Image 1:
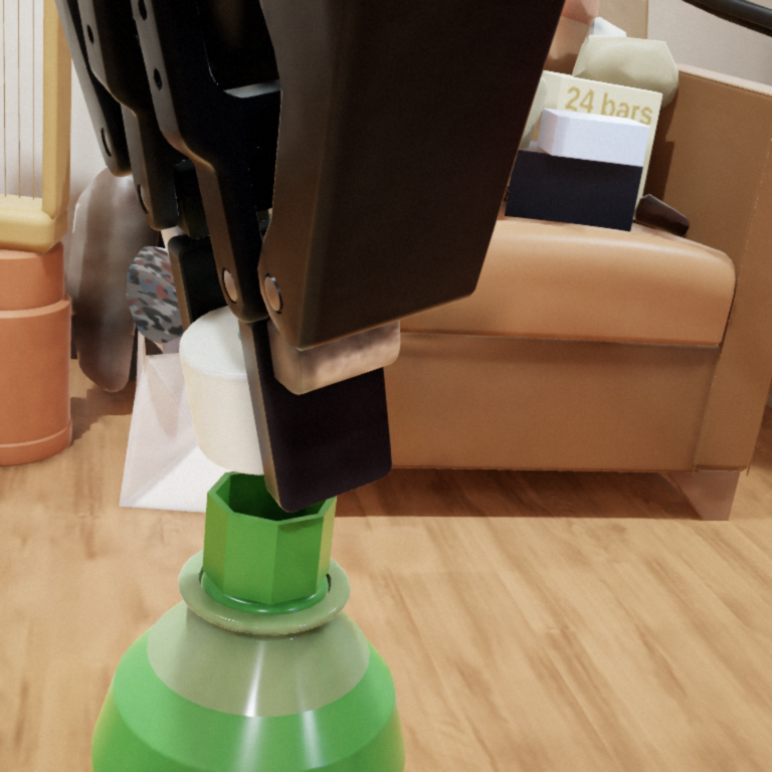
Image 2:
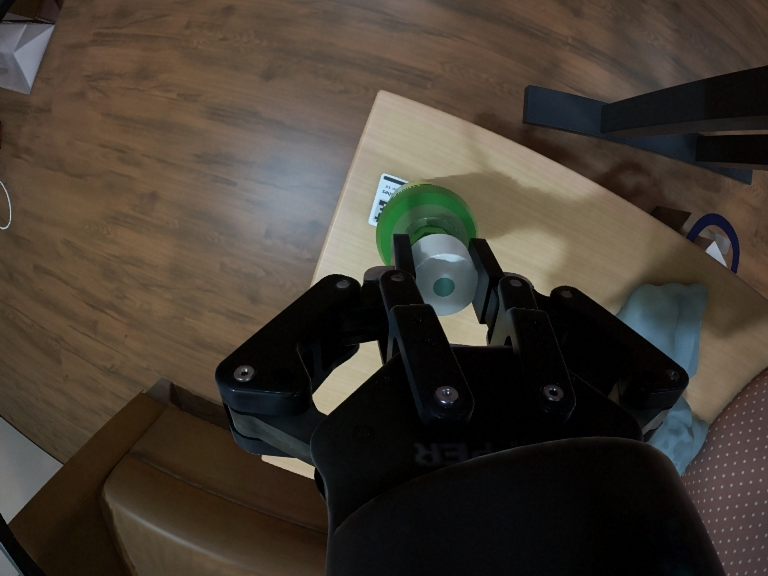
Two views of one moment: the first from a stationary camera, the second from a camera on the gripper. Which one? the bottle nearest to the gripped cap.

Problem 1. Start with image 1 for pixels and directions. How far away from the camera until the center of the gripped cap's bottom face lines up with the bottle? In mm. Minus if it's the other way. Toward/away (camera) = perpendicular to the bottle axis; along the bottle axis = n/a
0.6
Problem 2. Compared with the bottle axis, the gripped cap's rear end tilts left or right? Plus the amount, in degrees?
left, 11 degrees
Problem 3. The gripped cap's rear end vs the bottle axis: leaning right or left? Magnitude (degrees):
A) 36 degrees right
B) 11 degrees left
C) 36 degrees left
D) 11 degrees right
B
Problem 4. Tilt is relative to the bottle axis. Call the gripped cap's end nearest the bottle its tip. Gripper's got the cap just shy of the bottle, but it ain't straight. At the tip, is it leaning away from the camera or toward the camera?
Away
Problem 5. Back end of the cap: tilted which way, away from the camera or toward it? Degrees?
Toward the camera, 11°
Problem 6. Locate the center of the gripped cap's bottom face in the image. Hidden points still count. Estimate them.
(277, 428)
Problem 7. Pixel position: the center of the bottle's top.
(272, 493)
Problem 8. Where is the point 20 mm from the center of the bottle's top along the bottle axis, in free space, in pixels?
(281, 396)
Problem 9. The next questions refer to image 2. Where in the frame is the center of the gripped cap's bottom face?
(437, 263)
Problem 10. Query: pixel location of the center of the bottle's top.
(434, 255)
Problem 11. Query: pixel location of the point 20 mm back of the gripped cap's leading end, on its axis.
(443, 286)
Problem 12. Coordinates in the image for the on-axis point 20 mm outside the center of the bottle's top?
(437, 265)
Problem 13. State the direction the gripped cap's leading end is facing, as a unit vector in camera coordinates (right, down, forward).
[-0.02, -0.53, 0.85]
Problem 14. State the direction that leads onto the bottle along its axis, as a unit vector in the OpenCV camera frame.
[0.05, -0.29, 0.96]
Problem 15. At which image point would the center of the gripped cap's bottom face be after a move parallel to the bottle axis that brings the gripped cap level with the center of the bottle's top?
(434, 256)
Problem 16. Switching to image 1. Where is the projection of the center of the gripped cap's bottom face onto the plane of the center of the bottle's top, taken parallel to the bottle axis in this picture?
(272, 495)
